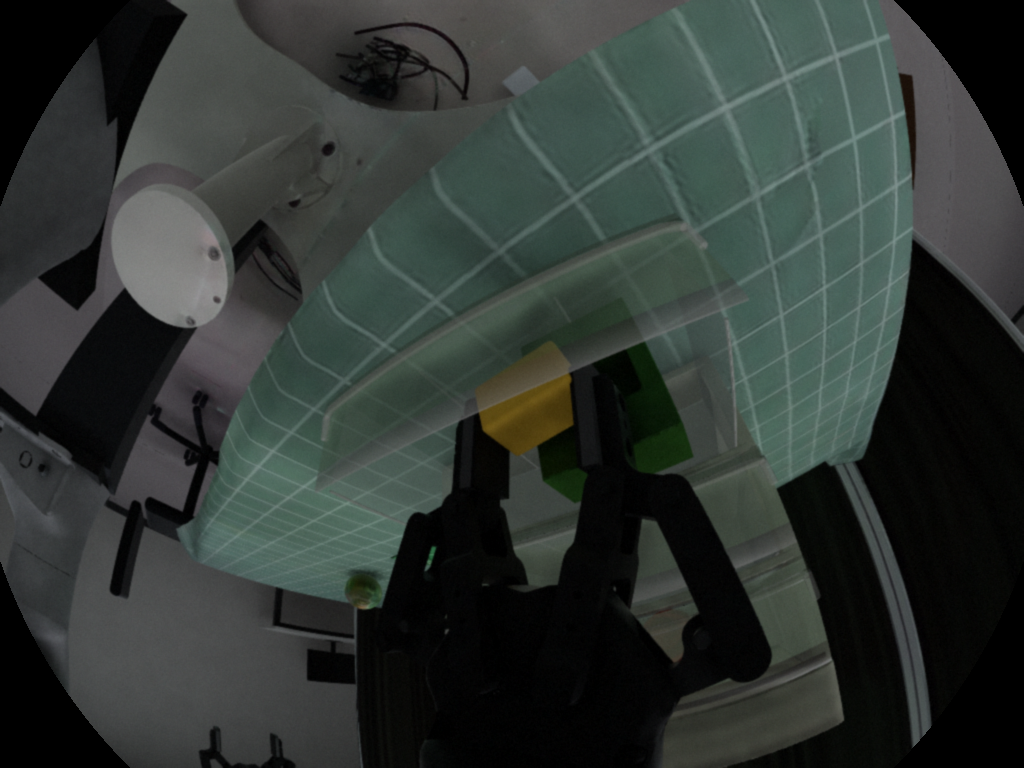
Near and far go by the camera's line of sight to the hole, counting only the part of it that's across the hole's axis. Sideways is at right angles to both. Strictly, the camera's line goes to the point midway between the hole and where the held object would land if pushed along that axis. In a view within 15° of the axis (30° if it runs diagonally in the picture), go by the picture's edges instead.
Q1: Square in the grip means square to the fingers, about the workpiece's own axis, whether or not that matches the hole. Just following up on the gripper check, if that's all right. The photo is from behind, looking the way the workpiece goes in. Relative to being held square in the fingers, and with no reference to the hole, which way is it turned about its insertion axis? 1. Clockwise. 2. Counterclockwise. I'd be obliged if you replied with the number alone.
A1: 2
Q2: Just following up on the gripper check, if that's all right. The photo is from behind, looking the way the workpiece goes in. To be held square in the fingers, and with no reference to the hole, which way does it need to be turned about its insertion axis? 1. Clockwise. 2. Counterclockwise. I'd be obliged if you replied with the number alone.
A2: 1
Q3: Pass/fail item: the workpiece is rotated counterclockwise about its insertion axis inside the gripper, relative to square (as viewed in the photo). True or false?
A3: True
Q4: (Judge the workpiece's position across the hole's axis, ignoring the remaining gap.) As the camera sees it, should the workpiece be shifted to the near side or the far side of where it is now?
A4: the far side
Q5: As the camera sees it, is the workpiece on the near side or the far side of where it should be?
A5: the near side
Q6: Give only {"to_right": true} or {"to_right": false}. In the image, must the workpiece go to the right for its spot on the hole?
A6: {"to_right": true}
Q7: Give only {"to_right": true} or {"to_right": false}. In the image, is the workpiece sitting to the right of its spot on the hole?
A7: {"to_right": false}
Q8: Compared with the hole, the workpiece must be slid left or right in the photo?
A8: Right
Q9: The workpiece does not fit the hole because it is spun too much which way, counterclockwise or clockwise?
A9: counterclockwise
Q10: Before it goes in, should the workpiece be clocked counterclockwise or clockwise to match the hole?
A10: clockwise
